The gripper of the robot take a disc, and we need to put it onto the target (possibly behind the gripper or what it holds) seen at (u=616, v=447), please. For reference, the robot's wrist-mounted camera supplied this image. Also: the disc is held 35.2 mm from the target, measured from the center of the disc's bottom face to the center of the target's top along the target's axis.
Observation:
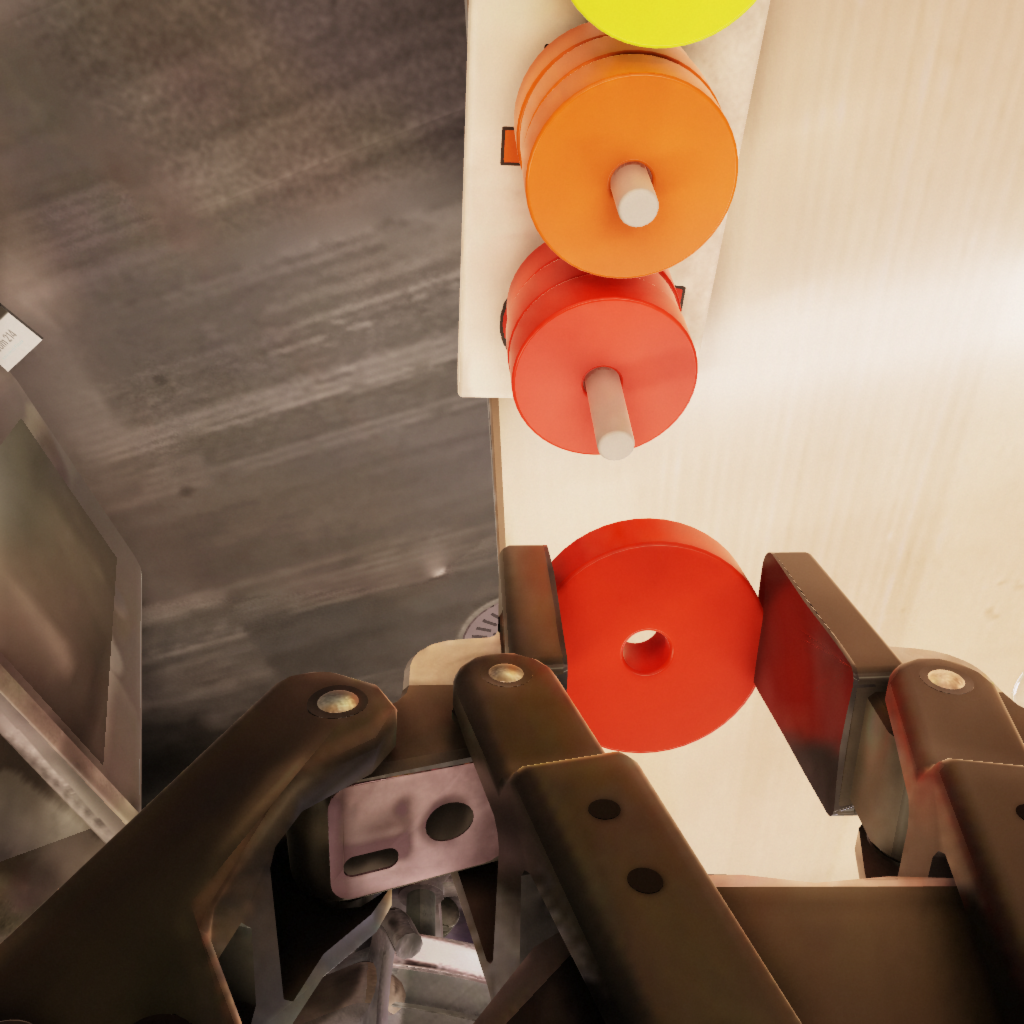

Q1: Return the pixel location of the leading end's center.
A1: (639,622)

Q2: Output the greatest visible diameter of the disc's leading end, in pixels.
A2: 228

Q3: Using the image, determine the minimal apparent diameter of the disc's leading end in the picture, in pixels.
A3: 199

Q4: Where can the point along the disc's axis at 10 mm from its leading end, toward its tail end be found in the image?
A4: (650,652)

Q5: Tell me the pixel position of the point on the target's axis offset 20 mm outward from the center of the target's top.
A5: (632,518)

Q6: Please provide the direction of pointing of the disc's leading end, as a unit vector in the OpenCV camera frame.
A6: [-0.05, -0.37, 0.93]

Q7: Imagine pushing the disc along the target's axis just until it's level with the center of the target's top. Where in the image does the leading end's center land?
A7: (611,486)

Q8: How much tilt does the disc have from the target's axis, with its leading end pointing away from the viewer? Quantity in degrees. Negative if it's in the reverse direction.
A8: 18

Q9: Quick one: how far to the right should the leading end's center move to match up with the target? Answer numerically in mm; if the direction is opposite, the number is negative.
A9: 2.4

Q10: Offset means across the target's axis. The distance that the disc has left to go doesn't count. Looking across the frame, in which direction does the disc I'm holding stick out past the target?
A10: To the left.

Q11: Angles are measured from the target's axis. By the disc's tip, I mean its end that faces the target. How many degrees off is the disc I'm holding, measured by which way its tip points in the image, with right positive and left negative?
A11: -4°

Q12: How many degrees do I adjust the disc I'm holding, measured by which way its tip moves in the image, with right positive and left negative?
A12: 4°

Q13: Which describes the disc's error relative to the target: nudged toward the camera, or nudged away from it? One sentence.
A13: It's nudged away from the camera.

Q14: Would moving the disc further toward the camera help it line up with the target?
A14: Yes

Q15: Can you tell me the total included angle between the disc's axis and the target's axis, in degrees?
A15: 19
